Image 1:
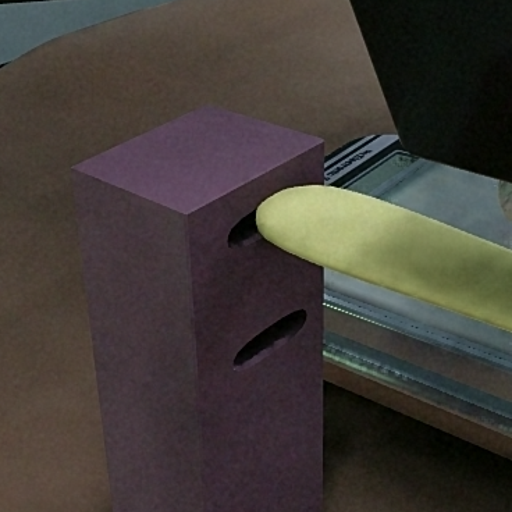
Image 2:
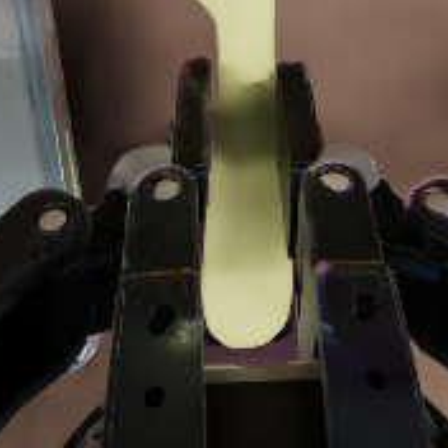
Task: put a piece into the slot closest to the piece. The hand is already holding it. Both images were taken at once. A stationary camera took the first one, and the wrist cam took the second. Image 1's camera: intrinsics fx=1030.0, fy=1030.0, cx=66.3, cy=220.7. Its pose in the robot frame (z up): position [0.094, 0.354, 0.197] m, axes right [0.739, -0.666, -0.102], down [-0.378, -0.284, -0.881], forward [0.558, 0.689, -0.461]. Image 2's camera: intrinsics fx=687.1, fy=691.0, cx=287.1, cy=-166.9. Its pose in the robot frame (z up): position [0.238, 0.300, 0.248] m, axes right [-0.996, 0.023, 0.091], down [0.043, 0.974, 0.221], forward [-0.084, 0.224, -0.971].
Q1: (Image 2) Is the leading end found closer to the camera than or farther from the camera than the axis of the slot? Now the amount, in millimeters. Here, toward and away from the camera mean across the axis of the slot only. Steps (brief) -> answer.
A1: Image 2: leading end at (247, 344), slot at (247, 332)
Image 1: leading end at (268, 201), slot at (268, 217)
Let g be the gap along the axis, d the offset away from image 2's camera, and s the offset to the right in image 2
s ≈ 0.0 mm
In image 2 it looks -2.7 mm out along the axis: 0.66 g + 0.75 d = -2.7
In image 1 it looks -3.2 mm across the axis (down is positive): 0.84 d + 0.54 s = -3.2
Solving: g = 0.2 mm, d = -3.8 mm
Answer: 3.8 mm closer
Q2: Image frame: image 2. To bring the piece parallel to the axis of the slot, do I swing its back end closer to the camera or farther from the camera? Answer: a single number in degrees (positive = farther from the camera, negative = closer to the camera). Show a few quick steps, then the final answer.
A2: If it were straight, the piece would be seen about 41° from end-on
It's seen about 41° from end-on
Its back end leans 41 - 41 = 0°
Answer: 0
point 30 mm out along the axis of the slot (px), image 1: (397, 267)
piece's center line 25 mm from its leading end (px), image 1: (375, 241)
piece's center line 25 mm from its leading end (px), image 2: (247, 264)
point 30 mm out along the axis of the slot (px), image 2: (247, 236)
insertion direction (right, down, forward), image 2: [-0.02, 0.98, 0.22]
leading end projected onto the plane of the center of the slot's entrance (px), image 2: (247, 345)
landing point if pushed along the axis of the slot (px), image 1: (268, 201)
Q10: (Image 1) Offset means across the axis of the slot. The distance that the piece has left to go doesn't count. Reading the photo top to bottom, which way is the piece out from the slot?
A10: Toward the top
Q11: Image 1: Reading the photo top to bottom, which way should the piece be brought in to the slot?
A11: Toward the bottom
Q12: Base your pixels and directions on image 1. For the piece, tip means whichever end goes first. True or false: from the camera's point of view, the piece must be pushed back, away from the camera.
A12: True
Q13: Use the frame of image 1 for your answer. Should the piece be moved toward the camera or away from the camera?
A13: away from the camera
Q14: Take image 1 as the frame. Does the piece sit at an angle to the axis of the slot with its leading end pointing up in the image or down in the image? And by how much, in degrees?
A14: 0°
